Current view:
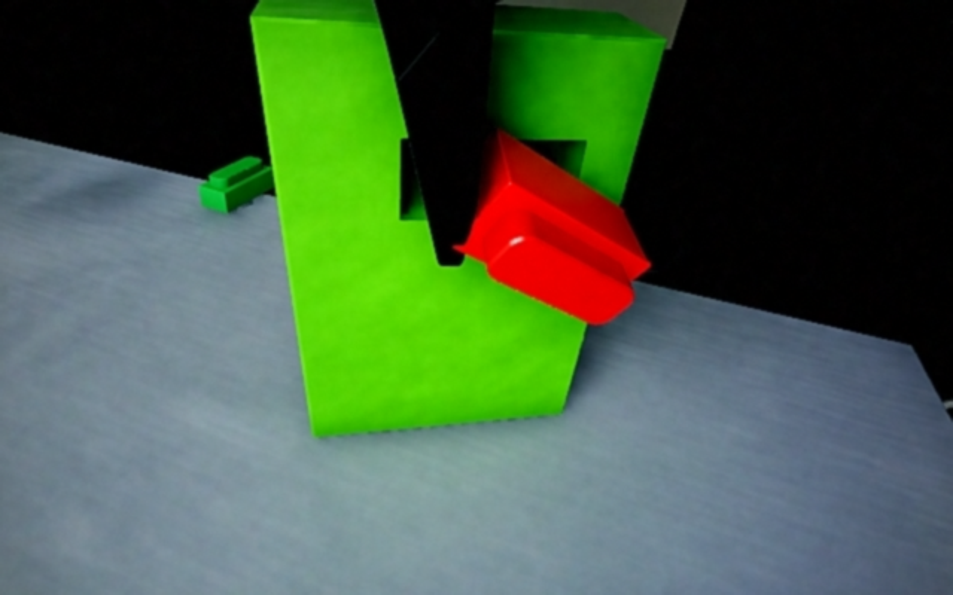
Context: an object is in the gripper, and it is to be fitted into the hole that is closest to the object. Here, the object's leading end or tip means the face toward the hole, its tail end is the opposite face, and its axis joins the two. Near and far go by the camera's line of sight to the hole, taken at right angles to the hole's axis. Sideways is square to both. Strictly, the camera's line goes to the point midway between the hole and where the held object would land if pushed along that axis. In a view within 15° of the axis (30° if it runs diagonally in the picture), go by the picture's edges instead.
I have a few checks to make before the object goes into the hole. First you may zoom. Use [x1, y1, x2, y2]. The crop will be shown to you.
[330, 20, 780, 470]
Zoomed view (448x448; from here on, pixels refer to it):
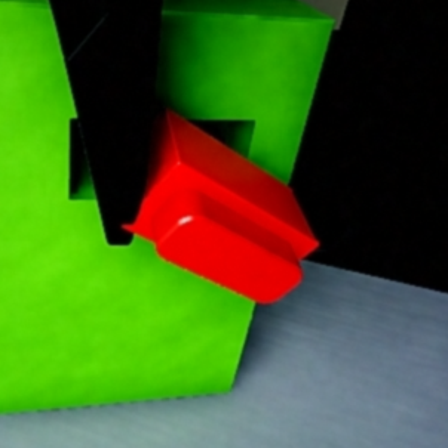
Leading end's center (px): (207,179)
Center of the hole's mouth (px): (161,160)
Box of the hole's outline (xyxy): [68, 117, 256, 200]
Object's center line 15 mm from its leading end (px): (226,236)
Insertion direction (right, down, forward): [-0.19, -0.61, 0.77]
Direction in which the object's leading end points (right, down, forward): [-0.13, -0.74, 0.66]
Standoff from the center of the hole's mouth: 6.0 mm
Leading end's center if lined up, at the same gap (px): (168,176)
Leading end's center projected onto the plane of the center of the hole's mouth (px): (199,165)
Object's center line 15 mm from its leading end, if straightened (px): (233,223)
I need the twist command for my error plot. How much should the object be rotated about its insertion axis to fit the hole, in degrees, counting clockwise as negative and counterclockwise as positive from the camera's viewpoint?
31°
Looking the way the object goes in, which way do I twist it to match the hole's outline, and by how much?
Counterclockwise, 31°
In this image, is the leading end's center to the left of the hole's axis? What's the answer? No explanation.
No
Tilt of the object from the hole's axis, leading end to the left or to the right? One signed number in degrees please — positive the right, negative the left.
7
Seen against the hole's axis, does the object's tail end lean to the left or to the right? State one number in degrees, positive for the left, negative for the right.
7
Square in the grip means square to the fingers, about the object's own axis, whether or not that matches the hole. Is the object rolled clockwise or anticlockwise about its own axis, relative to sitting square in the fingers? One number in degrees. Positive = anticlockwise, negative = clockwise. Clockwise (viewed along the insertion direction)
-28
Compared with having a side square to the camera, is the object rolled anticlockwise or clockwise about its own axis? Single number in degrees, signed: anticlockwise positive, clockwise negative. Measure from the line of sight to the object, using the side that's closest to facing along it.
33
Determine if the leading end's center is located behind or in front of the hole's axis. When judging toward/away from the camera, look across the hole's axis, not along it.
Behind
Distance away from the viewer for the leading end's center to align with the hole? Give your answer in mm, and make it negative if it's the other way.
-4.8
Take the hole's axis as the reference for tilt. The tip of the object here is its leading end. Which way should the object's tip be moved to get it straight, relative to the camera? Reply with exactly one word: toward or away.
away
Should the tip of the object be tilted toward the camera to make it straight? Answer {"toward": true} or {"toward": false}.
{"toward": false}
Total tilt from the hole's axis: 10 degrees
